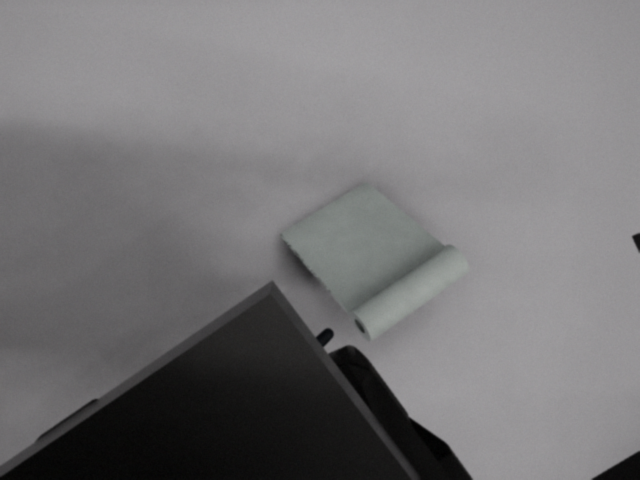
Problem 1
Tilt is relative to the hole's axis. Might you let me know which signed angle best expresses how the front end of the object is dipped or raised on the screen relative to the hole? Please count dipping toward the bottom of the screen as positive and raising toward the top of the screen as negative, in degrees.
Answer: -9°

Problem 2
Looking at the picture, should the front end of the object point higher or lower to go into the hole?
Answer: lower

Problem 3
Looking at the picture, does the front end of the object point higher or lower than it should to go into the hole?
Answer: higher

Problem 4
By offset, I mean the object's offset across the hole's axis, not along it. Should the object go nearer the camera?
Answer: No

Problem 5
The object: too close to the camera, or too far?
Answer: Too close

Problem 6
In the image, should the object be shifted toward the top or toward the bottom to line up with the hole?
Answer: Toward the bottom
